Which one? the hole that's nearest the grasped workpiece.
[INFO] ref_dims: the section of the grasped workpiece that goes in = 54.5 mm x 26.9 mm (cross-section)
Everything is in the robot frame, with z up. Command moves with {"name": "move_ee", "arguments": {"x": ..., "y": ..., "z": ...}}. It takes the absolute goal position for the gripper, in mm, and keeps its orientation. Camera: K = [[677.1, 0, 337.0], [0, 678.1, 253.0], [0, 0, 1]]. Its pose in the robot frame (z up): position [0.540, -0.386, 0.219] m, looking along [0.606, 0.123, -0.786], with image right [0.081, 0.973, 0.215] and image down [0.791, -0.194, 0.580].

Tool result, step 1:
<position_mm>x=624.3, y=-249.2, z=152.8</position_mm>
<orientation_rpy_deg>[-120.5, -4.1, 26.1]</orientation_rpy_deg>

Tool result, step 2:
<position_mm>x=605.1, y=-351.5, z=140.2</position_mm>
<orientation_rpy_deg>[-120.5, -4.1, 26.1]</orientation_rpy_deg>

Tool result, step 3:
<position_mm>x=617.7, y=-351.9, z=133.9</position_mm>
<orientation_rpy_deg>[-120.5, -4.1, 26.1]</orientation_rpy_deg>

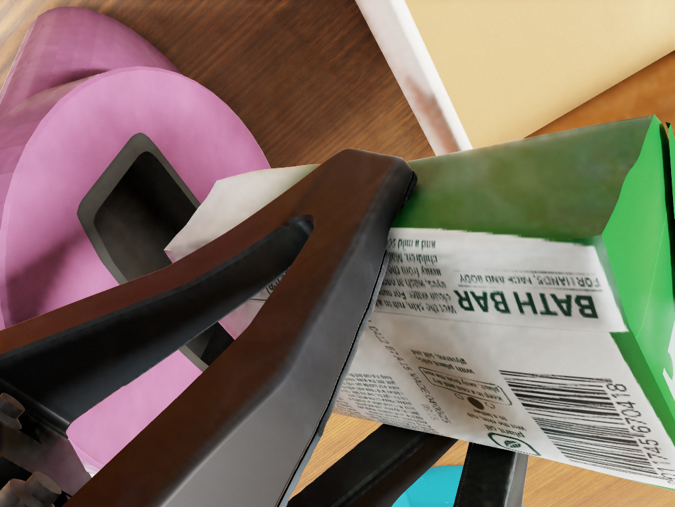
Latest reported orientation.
[-120.5, -4.1, 26.1]

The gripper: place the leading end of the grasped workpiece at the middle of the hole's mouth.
{"name": "move_ee", "arguments": {"x": 620.7, "y": -369.0, "z": 114.1}}
